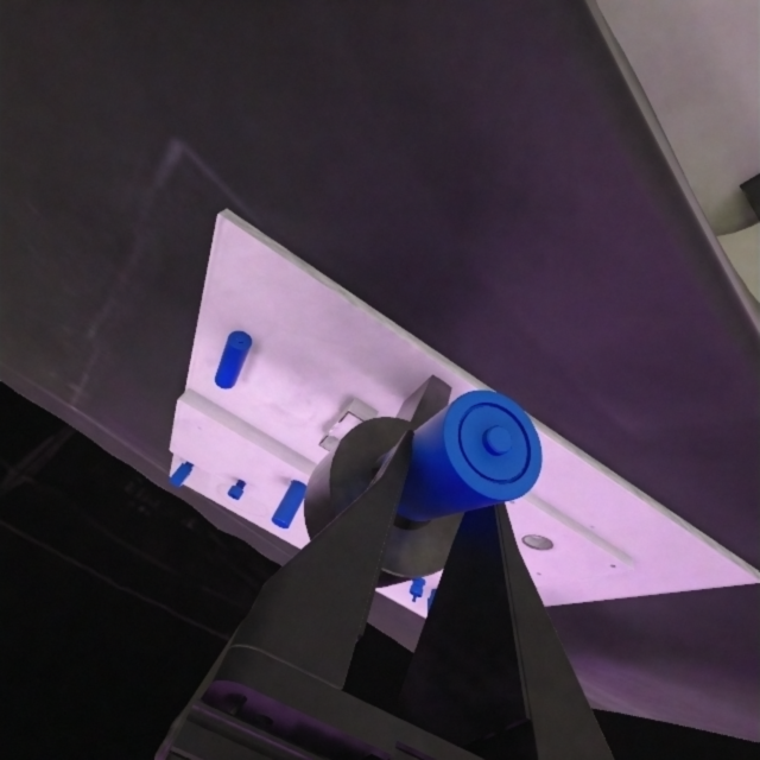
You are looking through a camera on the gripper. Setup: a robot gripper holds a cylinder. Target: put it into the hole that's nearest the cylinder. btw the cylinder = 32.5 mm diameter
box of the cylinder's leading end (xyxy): [379, 441, 451, 521]
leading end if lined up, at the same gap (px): [414, 482]
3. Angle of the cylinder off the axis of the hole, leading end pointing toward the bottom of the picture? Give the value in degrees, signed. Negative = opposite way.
-2.5
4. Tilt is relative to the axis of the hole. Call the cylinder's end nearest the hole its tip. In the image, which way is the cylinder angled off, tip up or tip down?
Tip up
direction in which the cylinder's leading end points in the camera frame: [-0.31, 0.41, 0.86]
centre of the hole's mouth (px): [405, 488]
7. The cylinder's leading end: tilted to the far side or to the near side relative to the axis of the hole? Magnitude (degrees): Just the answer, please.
12.6° to the far side
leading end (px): [416, 479]
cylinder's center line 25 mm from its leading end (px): [443, 466]
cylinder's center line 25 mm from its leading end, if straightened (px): [452, 457]
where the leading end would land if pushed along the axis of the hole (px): [407, 485]
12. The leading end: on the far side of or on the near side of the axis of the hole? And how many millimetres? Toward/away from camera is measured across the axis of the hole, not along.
2 mm to the far side
